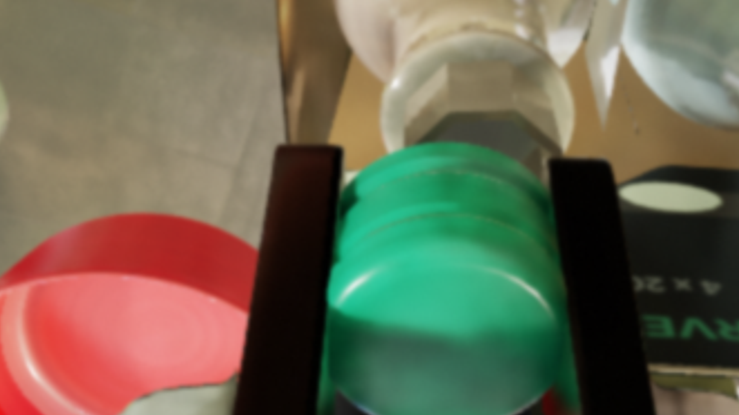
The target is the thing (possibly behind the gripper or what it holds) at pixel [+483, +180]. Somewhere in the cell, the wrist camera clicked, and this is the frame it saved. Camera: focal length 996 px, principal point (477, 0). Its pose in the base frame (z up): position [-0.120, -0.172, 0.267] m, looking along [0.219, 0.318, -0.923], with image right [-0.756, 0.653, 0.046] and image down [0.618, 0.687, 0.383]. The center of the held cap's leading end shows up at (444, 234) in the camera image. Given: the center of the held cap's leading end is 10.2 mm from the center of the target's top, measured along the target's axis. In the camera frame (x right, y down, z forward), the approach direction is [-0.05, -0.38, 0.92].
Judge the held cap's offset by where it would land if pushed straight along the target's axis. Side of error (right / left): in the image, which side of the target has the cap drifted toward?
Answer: Left
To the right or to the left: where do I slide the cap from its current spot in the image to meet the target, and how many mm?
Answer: To the right, 5 mm
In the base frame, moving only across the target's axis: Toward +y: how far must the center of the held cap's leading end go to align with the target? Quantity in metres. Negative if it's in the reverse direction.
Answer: 0.003
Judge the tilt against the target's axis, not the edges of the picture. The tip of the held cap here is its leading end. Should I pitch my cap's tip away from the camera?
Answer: Yes.
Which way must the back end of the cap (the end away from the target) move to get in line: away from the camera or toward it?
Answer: Toward it
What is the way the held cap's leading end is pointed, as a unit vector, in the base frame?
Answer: [-0.06, -0.06, -1.00]
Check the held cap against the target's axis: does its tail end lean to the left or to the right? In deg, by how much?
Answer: 1° left
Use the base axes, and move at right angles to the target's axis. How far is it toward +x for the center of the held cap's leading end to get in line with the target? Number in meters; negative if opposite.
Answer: -0.004
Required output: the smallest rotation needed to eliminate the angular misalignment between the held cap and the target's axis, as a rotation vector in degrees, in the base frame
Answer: [3, -3, 0]
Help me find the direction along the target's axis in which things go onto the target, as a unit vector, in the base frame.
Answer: [0.00, 0.00, -1.00]
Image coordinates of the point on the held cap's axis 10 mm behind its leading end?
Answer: (445, 299)
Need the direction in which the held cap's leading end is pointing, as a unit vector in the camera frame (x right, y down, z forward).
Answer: [-0.04, -0.46, 0.89]
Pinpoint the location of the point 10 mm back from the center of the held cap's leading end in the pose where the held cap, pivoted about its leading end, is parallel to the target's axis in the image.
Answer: (445, 293)
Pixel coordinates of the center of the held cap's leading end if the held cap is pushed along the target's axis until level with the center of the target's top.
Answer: (443, 183)
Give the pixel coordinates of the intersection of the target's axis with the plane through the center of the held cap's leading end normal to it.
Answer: (488, 231)
